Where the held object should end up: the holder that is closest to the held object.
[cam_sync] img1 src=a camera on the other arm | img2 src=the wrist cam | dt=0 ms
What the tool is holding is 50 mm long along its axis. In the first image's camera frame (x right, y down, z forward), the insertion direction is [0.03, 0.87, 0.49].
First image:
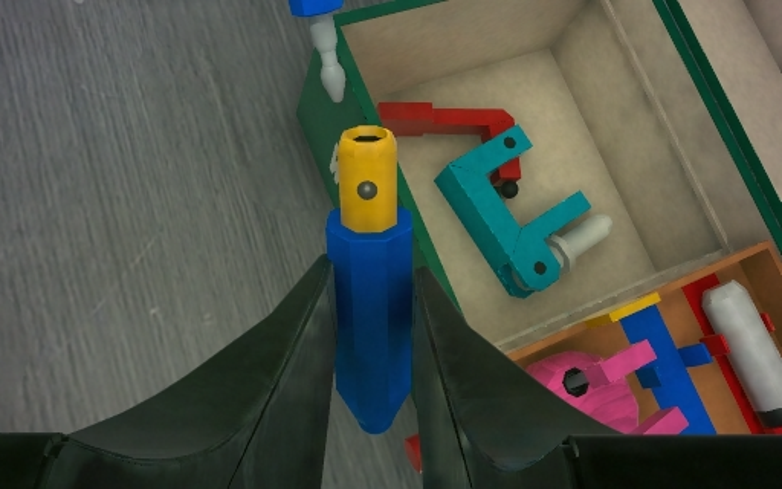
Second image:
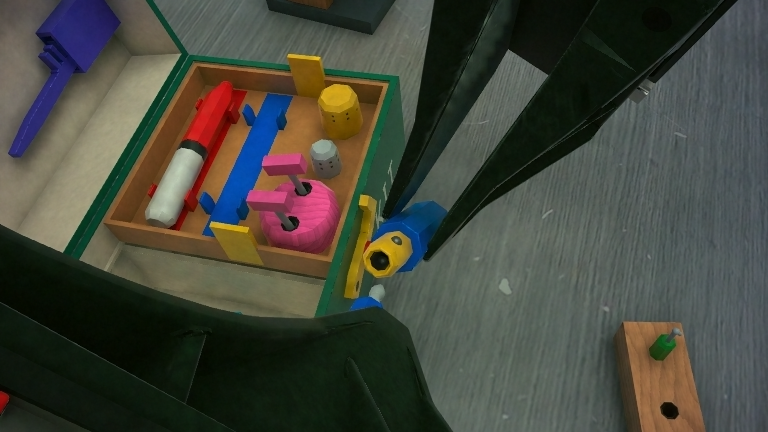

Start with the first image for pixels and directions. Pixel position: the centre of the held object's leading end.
[338, 101]

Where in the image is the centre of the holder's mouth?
[367, 134]

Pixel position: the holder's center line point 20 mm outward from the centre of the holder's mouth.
[361, 25]

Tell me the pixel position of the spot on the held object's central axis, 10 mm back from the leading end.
[327, 49]

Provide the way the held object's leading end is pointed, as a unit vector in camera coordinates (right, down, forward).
[0.17, 0.85, 0.50]

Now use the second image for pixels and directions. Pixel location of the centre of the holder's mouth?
[377, 261]

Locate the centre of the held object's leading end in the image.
[380, 286]

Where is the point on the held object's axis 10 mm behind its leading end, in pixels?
[373, 301]

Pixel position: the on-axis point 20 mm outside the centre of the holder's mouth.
[353, 283]

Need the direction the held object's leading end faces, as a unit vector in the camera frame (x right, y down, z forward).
[0.20, -0.29, 0.94]

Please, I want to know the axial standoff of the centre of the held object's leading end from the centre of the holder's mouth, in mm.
5.4

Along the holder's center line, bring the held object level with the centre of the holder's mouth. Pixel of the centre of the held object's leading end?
[386, 280]

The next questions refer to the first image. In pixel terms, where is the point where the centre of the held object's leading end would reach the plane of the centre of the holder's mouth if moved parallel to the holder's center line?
[340, 129]

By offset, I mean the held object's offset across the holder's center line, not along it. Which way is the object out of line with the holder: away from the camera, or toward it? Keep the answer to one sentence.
It is out of line away from the camera.

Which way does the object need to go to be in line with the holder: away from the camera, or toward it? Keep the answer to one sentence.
It needs to go toward the camera.

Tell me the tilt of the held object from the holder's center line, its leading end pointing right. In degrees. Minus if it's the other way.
8

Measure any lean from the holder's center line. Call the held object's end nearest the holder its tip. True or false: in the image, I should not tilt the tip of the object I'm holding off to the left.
False

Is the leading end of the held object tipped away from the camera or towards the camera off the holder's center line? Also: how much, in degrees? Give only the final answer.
1° away

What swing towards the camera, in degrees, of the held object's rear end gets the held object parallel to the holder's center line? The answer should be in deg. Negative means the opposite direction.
-1

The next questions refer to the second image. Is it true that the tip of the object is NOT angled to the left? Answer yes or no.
no

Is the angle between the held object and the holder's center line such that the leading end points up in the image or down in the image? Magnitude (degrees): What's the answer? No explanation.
3° up
